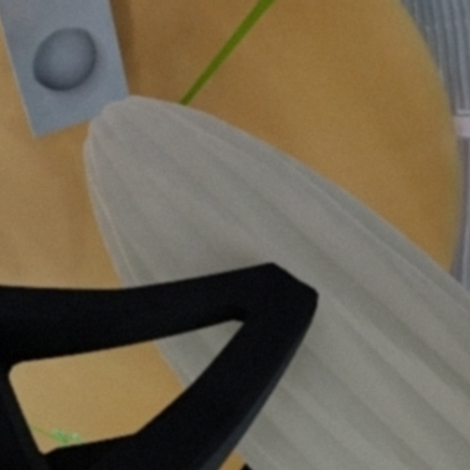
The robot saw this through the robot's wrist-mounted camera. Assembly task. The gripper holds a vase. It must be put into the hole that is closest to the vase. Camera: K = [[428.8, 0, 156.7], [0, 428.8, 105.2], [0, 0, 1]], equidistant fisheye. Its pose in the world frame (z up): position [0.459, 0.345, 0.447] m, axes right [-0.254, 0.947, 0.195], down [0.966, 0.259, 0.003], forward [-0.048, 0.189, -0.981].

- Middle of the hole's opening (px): x=71, y=65
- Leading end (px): x=130, y=141
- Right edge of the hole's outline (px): x=108, y=61
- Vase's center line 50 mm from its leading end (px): x=169, y=184
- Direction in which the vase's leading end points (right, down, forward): [-0.39, -0.29, 0.87]
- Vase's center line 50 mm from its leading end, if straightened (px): x=169, y=184
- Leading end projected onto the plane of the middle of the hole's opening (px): x=69, y=73

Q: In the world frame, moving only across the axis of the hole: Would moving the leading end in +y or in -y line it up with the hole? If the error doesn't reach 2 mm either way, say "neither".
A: neither

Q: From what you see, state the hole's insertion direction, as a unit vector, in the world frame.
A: [-0.23, -0.28, -0.93]

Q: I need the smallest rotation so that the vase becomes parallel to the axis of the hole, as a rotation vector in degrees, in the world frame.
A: [0, 0, 0]

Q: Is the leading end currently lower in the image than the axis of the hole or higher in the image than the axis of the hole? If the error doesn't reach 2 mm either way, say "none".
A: Lower
